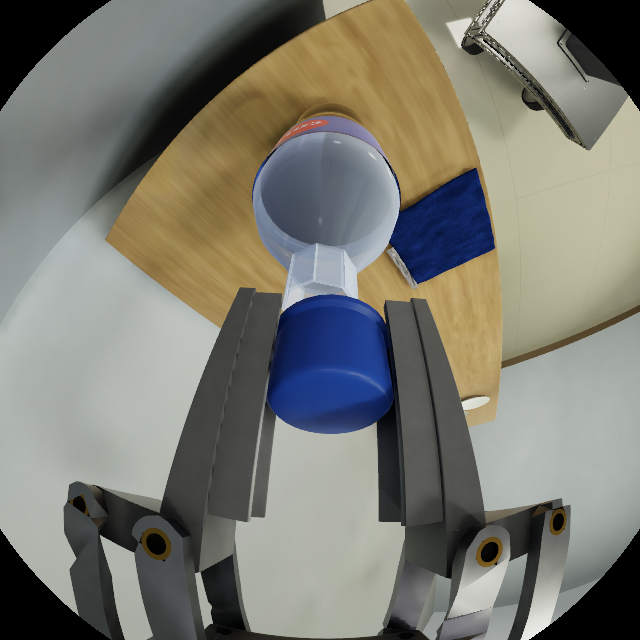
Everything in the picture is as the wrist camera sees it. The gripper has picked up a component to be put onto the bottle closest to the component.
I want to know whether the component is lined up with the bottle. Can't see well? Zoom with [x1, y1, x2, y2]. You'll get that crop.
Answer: [220, 160, 510, 450]
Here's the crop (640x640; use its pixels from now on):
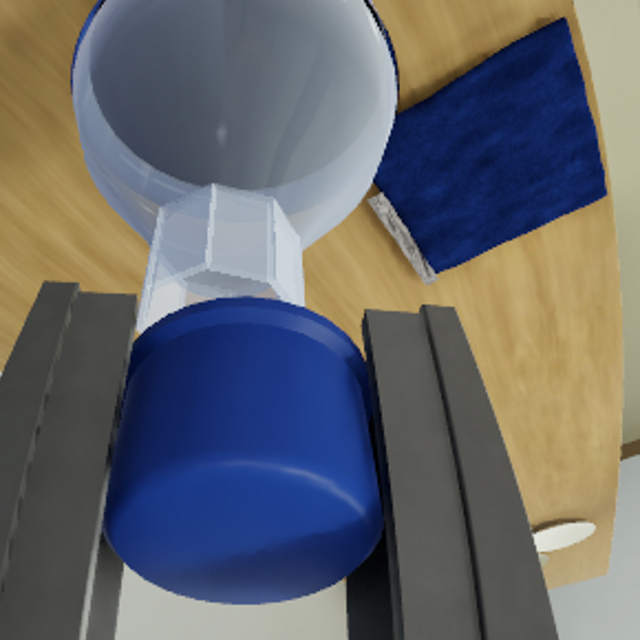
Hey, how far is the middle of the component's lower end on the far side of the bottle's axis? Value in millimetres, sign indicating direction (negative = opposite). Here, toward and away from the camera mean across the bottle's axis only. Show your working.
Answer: Leading end at (244, 401), bottle at (218, 324)
Gap along the axis ≈ 18.9 mm
Pushed straight on, it lands at (247, 296)
Its miss has a component of 29.3 px towards the camera
Scale that way ≈ 4.19 px/mm
Offset = 29.3 / 4.19 = 7.0 mm
So: -7.0
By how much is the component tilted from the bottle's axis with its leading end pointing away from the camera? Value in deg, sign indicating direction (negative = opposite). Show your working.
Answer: If it were straight, the component would be seen about 58° from end-on
It's seen about 46° from end-on
Its tail end leans 58 - 46 = 12° towards the camera, so its leading end points away from the camera
So: +12
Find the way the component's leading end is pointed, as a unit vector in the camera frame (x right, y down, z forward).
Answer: [0.04, -0.65, 0.76]
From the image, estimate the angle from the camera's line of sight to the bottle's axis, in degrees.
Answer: 50
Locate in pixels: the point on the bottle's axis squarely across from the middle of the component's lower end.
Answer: (211, 425)
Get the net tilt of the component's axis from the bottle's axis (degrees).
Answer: 12
